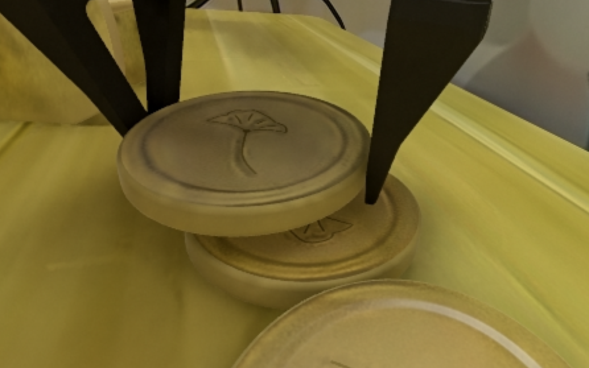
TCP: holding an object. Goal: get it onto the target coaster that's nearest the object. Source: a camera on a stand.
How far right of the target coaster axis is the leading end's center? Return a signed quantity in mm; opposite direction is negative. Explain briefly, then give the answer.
Leading end at (255, 157), target coaster at (309, 199)
Gap along the axis ≈ 12.8 mm
Pushed straight on, it lands at (255, 189)
Its miss has a component of 54.4 px left
Scale that way ≈ 2.91 px/mm
Offset = 54.4 / 2.91 = 18.7 mm
Answer: -18.7
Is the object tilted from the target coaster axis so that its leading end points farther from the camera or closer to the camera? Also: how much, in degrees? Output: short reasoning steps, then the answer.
Leading end at (255, 157)
10 mm back along its center line: (255, 131)
If it were straight, that would be at (256, 130)
The difference has a component of 0.9 px closer to the camera
At about 1.21 px/mm, that's 0.9 / 1.21 = 0.7 mm
Its top leans asin(0.7 / 10) = 4° that way, so its leading end points farther from the camera
Answer: farther, 4°
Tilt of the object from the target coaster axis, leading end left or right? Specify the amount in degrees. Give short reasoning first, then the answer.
Leading end at (255, 157)
10 mm back along its center line: (255, 131)
If it were straight, that would be at (256, 130)
The difference has a component of 0.6 px left
At about 3.11 px/mm, that's 0.6 / 3.11 = 0.2 mm
Its top leans asin(0.2 / 10) = 1° that way, so its leading end points right
Answer: right, 1°
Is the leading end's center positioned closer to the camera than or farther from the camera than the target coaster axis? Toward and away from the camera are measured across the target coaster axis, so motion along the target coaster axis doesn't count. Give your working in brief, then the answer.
Leading end at (255, 157), target coaster at (309, 199)
Gap along the axis ≈ 12.8 mm
Pushed straight on, it lands at (255, 189)
Its miss has a component of 10.2 px farther from the camera
Scale that way ≈ 1.55 px/mm
Offset = 10.2 / 1.55 = 6.6 mm
Answer: farther
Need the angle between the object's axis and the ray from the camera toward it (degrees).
59°
